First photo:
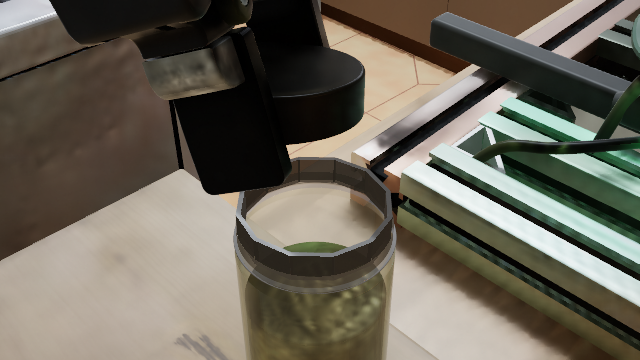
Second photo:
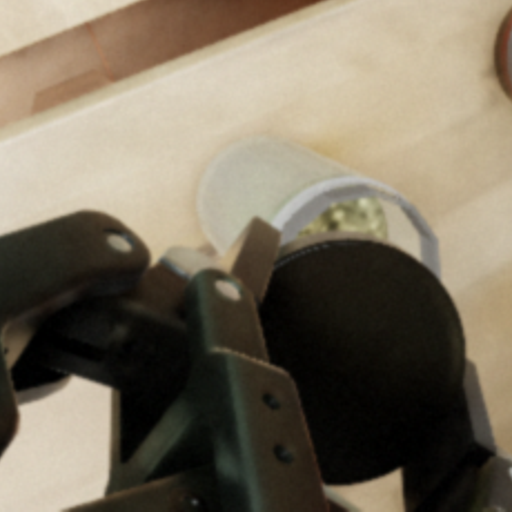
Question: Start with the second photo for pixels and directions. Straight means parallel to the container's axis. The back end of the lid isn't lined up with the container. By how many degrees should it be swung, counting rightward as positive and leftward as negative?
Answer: +11.1°

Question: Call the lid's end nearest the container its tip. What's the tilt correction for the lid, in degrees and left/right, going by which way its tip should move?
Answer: 11.1° left

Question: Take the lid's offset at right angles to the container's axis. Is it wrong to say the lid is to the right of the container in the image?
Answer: Yes

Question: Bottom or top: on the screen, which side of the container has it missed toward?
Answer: bottom

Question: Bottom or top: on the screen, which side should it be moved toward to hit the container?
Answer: top

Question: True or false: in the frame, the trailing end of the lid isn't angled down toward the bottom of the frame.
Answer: True
